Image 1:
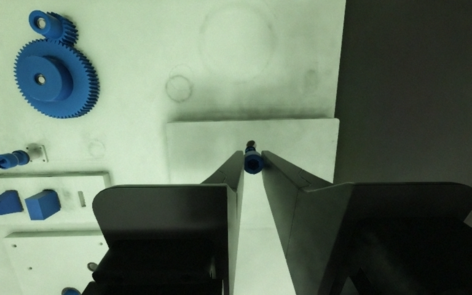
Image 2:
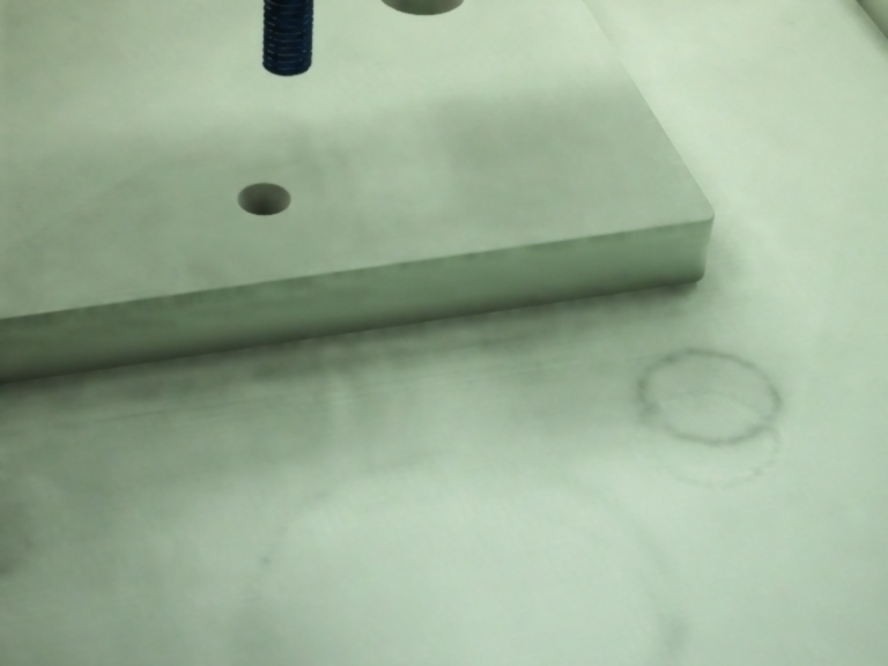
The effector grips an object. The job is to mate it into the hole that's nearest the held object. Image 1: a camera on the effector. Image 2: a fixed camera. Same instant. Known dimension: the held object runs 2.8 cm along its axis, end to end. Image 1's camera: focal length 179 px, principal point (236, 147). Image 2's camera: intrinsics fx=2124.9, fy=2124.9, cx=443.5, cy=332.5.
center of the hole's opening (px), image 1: (251, 145)
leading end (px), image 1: (250, 150)
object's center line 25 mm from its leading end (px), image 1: (252, 162)
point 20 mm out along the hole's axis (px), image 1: (253, 151)
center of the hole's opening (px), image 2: (264, 198)
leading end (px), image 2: (287, 65)
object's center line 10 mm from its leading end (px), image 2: (288, 10)
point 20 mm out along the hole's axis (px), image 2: (264, 100)
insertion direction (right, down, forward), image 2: [-0.06, 0.76, 0.65]
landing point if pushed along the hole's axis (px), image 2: (285, 203)
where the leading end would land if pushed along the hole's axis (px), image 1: (247, 143)
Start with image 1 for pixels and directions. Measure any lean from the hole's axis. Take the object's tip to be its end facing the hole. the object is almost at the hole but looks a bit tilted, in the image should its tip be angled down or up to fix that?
its tip should be angled down.
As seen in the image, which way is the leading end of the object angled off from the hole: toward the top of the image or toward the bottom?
top
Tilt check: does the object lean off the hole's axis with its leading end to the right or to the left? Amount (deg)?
right, 1°
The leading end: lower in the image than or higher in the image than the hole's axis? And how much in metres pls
higher, 0.0021 m
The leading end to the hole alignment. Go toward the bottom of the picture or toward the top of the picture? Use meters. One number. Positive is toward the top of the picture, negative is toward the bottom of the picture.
-0.0021
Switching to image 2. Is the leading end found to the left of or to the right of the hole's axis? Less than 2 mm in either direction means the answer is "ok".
right
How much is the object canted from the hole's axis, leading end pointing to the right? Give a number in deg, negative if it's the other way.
-1
